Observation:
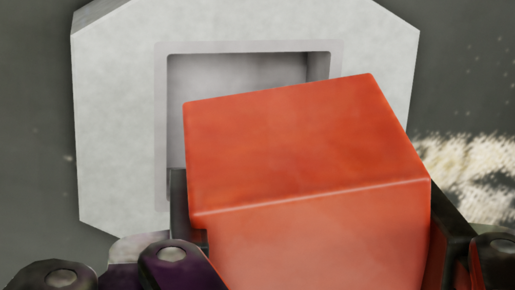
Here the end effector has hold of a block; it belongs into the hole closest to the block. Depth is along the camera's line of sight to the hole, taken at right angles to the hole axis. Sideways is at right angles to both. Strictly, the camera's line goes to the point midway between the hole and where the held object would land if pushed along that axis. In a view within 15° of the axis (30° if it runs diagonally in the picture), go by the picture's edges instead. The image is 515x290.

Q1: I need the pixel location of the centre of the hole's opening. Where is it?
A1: [246, 128]

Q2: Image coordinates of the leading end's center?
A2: [284, 162]

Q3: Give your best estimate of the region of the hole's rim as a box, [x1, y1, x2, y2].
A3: [166, 50, 331, 201]

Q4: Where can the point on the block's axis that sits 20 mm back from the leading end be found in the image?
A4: [297, 210]

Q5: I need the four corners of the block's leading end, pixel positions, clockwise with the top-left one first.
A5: [181, 100], [371, 70], [376, 217], [208, 243]

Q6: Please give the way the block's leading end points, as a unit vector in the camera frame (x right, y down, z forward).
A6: [-0.06, -0.51, 0.86]

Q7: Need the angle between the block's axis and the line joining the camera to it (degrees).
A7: 36

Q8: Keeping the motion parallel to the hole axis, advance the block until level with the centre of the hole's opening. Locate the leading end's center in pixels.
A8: [258, 115]

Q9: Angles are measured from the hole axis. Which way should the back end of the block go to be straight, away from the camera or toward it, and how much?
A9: Toward the camera, 6 degrees.

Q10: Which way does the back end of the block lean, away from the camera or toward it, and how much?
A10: Away from the camera, 6 degrees.

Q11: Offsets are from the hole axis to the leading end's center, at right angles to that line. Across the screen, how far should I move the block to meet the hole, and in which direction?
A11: 5.1 mm to the left

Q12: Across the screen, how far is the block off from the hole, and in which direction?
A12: 5.1 mm to the right

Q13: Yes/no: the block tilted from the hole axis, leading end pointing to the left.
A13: No

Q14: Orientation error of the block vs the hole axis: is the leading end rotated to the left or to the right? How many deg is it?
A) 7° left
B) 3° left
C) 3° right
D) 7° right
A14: D

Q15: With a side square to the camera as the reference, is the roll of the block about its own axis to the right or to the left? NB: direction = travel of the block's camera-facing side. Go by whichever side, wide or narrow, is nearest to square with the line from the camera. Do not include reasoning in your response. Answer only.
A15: Right

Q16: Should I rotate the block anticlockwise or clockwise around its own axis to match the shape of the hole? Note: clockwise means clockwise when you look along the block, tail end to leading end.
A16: Clockwise

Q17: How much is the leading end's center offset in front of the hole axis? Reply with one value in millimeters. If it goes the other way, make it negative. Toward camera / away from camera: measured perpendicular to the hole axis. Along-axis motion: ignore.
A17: 2.2

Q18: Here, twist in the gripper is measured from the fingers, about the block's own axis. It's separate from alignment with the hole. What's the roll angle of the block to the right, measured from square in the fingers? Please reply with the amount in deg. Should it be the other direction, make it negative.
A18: -9
